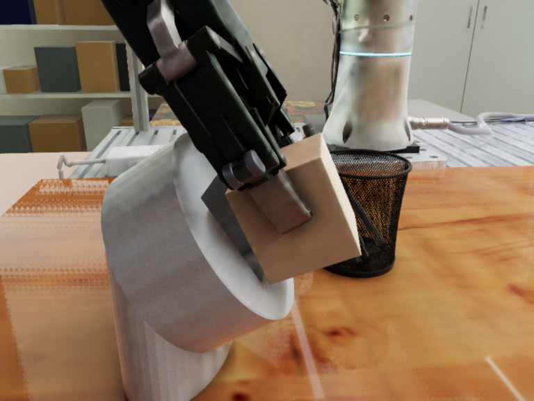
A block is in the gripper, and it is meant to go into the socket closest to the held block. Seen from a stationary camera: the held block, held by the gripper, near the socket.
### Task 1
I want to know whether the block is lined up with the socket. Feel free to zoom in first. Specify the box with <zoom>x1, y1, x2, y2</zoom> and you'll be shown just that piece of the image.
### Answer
<zoom>160, 130, 370, 340</zoom>
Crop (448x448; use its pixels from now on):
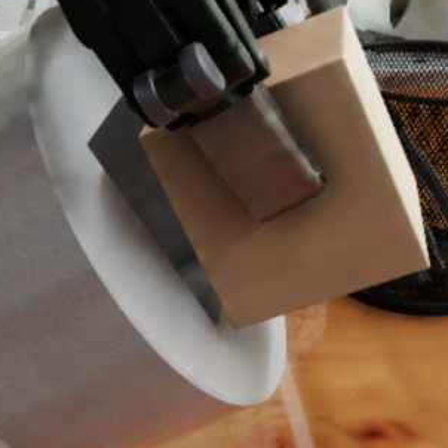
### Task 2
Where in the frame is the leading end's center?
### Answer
(201, 194)
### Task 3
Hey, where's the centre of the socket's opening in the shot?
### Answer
(172, 194)
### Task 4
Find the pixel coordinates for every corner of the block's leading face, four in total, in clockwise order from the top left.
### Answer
(173, 72), (251, 238), (233, 332), (136, 137)
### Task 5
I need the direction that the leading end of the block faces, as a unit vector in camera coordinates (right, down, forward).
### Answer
[-0.91, 0.34, 0.25]
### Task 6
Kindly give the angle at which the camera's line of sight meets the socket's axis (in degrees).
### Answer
68°
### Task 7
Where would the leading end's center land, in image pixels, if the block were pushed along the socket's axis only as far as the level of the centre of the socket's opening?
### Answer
(175, 208)
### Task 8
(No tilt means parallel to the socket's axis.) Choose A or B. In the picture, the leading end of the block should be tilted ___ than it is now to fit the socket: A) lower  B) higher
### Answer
A
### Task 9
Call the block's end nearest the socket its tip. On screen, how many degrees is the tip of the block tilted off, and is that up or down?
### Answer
8°, up
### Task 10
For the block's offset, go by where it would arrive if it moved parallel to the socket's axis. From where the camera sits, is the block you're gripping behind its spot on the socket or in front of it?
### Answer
In front
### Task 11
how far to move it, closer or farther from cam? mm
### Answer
farther, 3.6 mm
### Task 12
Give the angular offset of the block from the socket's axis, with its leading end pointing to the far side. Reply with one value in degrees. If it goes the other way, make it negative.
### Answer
-3
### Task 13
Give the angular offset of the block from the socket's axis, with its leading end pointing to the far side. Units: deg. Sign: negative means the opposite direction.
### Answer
-3
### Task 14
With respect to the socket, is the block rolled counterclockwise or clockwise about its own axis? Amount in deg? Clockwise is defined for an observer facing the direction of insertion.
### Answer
0°
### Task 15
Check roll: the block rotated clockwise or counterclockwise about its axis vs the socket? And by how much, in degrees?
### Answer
0°
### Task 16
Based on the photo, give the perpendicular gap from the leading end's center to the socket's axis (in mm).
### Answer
5.4 mm
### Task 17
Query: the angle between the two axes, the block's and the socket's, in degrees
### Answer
9°
